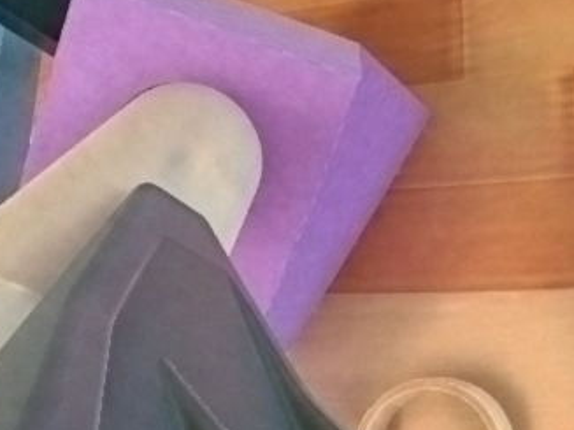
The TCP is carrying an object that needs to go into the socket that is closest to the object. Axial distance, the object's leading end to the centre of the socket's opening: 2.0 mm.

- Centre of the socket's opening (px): (180, 159)
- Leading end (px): (185, 157)
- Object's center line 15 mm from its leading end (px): (168, 181)
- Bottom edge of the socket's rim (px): (182, 232)
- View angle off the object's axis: 20°
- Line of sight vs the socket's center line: 21°
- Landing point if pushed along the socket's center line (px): (187, 154)
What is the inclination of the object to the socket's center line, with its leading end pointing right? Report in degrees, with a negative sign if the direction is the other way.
1
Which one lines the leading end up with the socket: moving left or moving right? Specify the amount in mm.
Left, 1.3 mm
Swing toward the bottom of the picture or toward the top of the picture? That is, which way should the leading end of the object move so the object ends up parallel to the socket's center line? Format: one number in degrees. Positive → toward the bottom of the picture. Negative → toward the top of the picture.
-1
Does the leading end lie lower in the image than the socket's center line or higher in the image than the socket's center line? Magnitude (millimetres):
Higher, 1.1 mm
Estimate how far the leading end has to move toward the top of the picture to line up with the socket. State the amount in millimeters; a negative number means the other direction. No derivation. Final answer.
-1.1
